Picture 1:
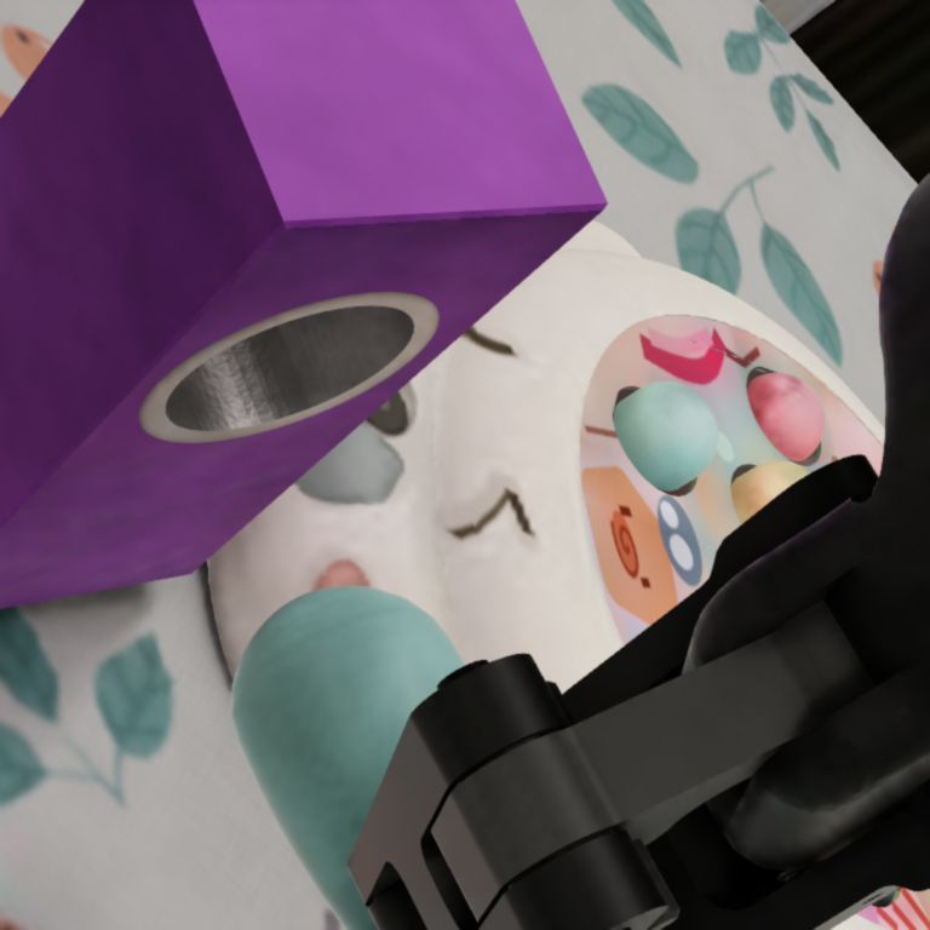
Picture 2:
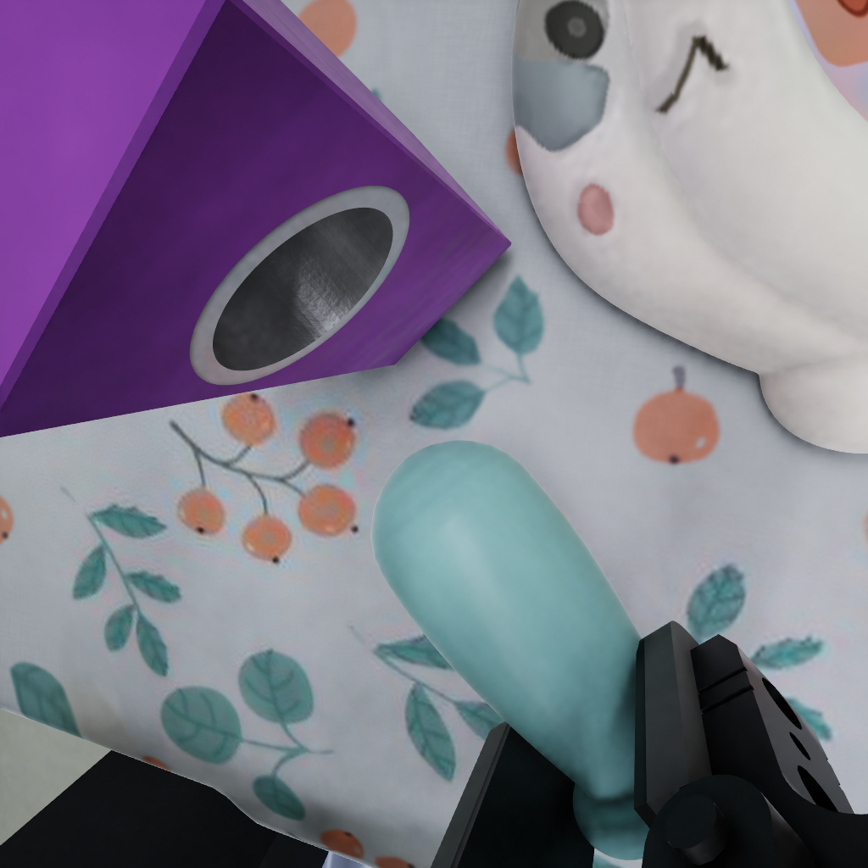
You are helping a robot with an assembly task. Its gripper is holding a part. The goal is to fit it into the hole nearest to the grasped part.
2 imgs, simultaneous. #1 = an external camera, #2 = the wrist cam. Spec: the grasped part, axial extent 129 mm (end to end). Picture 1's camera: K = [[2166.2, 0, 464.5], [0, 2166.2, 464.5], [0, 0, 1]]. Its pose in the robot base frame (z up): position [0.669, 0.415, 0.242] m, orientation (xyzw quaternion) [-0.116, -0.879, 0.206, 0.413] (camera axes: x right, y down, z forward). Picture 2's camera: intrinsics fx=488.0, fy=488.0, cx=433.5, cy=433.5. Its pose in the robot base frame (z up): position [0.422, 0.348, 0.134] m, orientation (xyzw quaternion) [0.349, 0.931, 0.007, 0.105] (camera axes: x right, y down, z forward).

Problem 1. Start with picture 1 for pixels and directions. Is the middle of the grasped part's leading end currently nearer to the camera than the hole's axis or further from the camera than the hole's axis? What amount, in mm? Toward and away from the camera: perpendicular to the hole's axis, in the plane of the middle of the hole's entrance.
1.1 mm nearer

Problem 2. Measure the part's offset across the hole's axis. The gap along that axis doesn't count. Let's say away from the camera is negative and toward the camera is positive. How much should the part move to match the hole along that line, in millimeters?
-1.1 mm

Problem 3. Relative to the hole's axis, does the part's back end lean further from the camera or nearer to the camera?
Nearer

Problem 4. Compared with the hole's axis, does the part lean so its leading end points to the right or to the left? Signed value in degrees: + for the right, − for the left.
-6
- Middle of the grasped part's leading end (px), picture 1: x=299, y=602
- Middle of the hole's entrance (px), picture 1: x=291, y=370
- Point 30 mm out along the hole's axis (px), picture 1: x=366, y=556
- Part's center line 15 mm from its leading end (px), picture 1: x=346, y=694
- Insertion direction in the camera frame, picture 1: [-0.37, -0.89, 0.27]
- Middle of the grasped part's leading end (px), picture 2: x=406, y=459
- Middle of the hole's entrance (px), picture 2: x=309, y=297
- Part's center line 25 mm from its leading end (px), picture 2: x=488, y=564
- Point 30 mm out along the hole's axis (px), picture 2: x=418, y=423
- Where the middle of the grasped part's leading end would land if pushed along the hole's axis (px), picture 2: x=298, y=333
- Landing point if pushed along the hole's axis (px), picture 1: x=218, y=396

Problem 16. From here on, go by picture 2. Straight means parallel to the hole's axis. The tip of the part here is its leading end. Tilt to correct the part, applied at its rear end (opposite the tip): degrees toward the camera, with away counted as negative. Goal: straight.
-8°
